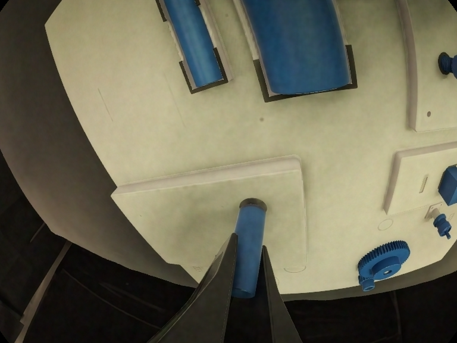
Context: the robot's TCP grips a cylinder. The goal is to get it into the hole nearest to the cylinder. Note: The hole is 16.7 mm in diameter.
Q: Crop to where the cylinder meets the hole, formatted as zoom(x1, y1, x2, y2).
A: zoom(180, 170, 320, 310)
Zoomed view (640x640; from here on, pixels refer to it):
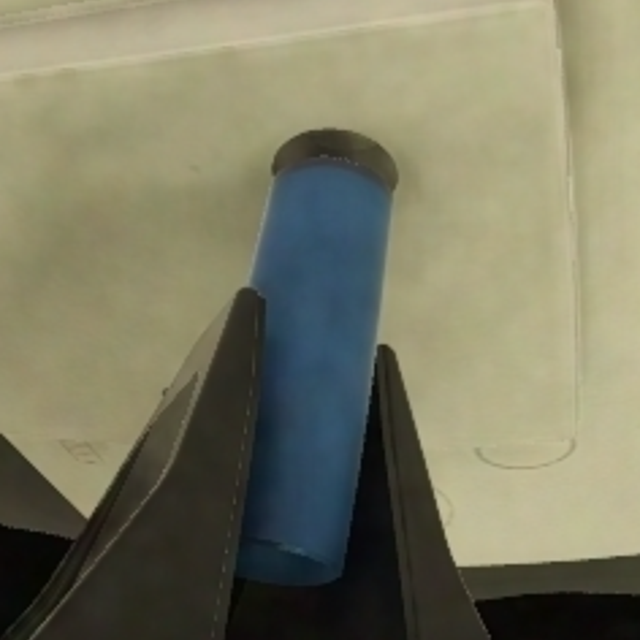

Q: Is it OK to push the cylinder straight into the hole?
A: Not yet. Tilt the cylinder's back end 4° to the near side, pivoting on its leading end. Then push it straight in.
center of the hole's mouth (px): (334, 175)
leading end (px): (331, 195)
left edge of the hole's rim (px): (272, 166)
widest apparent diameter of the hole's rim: 124 px
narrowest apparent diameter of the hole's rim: 86 px
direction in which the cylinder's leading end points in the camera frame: [0.21, -0.62, 0.75]
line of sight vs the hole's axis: 46°
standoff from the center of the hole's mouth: 4.1 mm
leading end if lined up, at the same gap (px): (331, 197)
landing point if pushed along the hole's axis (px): (335, 173)
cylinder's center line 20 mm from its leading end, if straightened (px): (312, 320)
